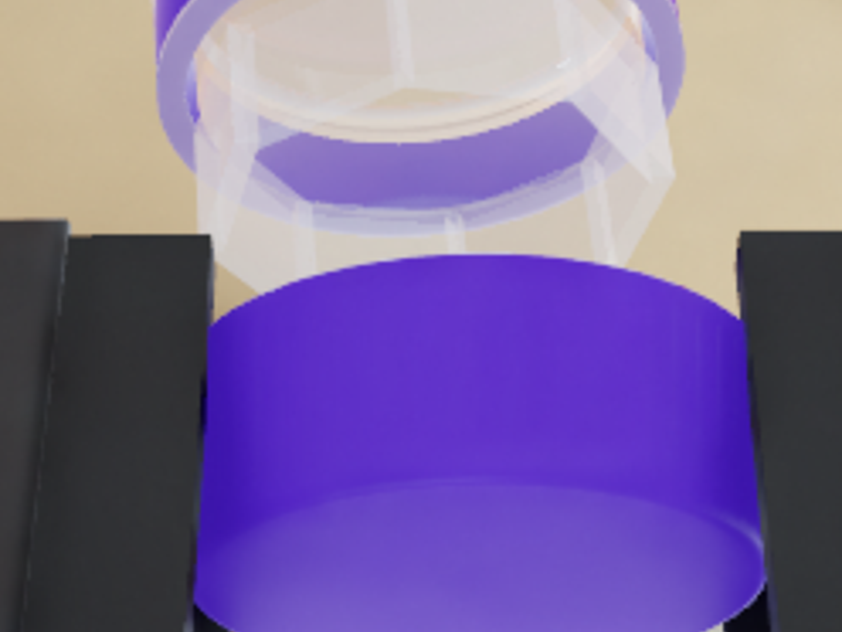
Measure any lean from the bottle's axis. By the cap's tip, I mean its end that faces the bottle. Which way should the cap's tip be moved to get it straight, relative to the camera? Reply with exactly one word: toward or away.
away
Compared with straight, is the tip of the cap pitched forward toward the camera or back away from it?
The tip is pitched forward toward the camera.
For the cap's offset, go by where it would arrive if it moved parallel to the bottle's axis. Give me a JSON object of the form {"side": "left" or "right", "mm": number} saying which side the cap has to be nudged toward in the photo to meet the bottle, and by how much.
{"side": "left", "mm": 1.2}
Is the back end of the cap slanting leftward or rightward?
It slants leftward.
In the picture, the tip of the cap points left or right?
right
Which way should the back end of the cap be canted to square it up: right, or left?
It should be canted right.
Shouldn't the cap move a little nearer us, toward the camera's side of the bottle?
Yes
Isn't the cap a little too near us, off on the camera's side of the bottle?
No
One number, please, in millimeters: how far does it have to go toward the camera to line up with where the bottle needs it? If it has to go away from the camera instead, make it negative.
+1.0 mm
